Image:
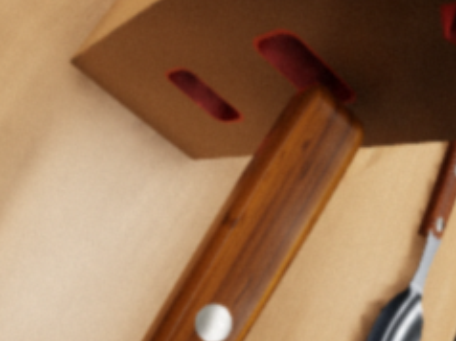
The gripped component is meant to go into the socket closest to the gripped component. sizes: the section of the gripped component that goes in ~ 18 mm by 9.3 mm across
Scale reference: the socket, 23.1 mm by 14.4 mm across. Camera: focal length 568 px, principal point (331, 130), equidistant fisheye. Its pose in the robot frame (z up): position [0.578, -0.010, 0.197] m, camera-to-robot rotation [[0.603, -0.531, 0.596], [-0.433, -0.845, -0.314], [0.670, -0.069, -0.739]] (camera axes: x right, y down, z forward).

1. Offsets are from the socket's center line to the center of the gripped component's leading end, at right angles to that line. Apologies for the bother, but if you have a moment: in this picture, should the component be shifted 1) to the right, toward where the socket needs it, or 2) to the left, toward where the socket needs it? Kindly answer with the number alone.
2
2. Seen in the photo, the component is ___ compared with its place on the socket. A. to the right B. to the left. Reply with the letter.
A
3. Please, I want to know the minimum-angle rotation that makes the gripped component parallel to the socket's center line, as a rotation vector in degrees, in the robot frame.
[0, -1, 5]
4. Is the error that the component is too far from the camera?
Yes
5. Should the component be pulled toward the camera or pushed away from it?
pulled
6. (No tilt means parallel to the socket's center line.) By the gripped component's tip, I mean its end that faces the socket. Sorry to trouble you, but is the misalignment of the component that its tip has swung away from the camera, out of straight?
Yes
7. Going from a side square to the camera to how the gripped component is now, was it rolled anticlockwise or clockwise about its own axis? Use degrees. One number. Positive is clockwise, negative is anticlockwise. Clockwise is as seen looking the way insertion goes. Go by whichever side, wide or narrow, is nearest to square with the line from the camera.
+21
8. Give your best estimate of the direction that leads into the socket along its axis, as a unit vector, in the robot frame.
[0.93, 0.37, 0.00]
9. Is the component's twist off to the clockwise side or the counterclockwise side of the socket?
counterclockwise
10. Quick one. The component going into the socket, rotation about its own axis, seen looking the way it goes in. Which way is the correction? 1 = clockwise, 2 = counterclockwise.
1
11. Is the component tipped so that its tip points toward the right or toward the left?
Its tip points toward the right.
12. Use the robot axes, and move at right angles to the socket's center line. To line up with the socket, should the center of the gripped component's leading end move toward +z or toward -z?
-z
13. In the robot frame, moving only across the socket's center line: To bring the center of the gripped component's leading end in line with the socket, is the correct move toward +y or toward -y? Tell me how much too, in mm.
8.7 mm +y
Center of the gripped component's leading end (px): (337, 103)
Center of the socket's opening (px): (304, 70)
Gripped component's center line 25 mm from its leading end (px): (283, 192)
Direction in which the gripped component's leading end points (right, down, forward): [0.45, -0.75, 0.49]
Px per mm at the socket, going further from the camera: 2.2
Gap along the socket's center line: 2.5 mm
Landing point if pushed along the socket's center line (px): (341, 94)
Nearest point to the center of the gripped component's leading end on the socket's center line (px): (299, 79)
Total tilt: 6°
